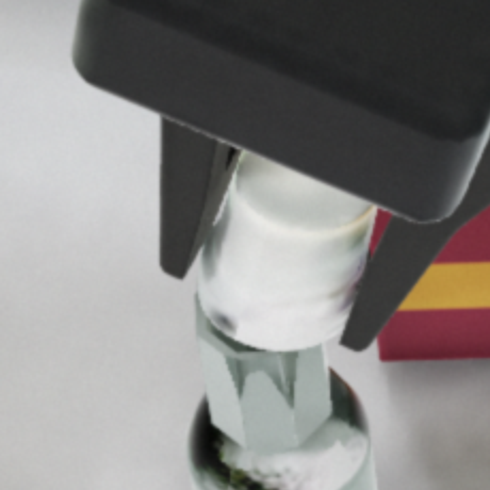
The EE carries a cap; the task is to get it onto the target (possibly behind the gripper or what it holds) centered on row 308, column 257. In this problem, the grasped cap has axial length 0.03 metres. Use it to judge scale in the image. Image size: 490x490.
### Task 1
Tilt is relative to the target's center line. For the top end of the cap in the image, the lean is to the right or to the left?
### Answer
right

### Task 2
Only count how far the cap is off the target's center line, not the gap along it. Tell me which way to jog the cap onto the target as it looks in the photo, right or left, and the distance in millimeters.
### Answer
Left, 3 millimeters

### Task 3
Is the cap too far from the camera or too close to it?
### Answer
Too close to the camera, by 1 mm.

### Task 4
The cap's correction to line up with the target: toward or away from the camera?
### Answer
Away

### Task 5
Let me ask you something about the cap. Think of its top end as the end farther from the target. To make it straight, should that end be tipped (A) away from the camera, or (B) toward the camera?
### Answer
A
